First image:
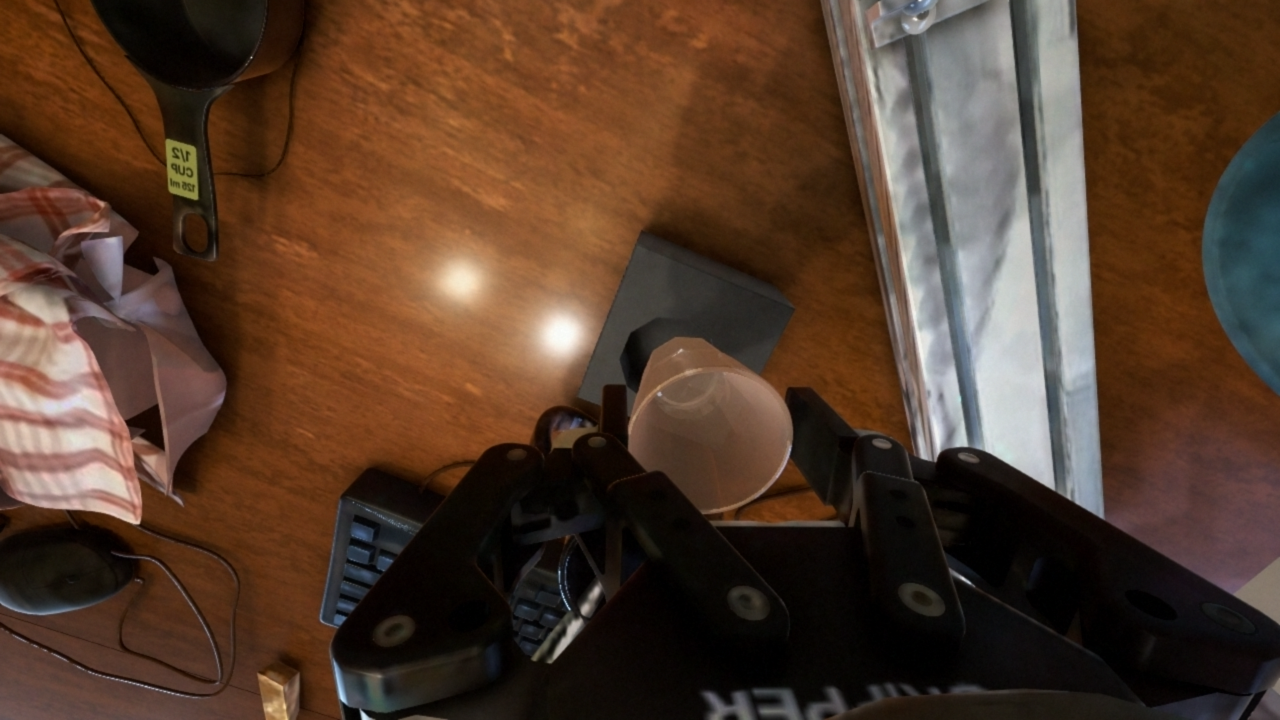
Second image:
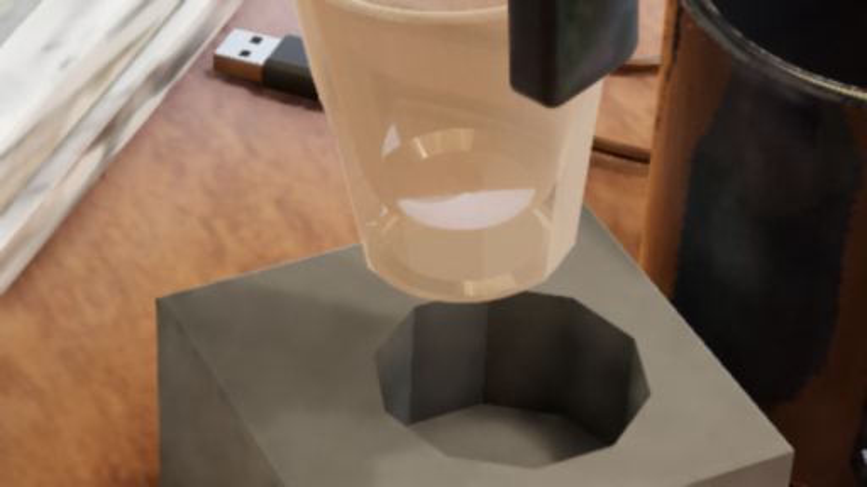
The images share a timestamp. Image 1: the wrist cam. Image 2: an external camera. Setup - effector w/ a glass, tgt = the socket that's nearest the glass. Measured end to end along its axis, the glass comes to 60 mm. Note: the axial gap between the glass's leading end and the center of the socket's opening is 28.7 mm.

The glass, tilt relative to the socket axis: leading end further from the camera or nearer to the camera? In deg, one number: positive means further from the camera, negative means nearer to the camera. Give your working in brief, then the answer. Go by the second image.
Leading end at [467, 243]
30 mm back along its center line: [460, 89]
If it were straight, that would be at [475, 95]
The difference has a component of 5.0 px further from the camera
At about 3.63 px/mm, that's 5.0 / 3.63 = 1.4 mm
Its back end leans asin(1.4 / 30) = 3° that way, so its leading end points nearer to the camera
Final answer: -3
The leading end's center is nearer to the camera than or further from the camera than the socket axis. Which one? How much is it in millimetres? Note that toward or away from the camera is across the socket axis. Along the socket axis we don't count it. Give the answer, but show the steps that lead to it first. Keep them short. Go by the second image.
The second image: leading end at [467, 243], socket at [511, 374]
The first image: leading end at [684, 374], socket at [668, 363]
Let g be the gap along the axis, d the offset away from the second image's camera, and s the offset to the right in the second image
s ≈ -9.0 mm
In the second image it looks 21.1 mm out along the axis: 0.76 g + 0.65 d + 0.01 s = 21.1
In the first image it looks 6.7 mm across the axis (right is positive): 0.59 d - 0.81 s = 6.7
Solving: g = 28.7 mm, d = -1.0 mm
Final answer: Nearer, 1.0 mm
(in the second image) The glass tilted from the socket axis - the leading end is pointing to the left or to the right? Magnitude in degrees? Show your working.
Leading end at [467, 243]
30 mm back along its center line: [460, 89]
If it were straight, that would be at [475, 95]
The difference has a component of 16.2 px to the left
At about 6.28 px/mm, that's 16.2 / 6.28 = 2.6 mm
Its back end leans asin(2.6 / 30) = 5° that way, so its leading end points to the right
Final answer: Right, 5 deg
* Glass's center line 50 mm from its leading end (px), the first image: [704, 430]
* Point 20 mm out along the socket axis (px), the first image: [668, 379]
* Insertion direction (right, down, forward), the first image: [0.04, -0.37, 0.93]
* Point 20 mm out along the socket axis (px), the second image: [518, 283]
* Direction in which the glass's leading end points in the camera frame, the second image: [0.04, 0.81, 0.58]
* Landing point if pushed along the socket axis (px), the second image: [459, 374]
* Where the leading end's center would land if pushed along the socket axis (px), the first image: [682, 351]
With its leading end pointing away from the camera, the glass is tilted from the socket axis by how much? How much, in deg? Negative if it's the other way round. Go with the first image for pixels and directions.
+1
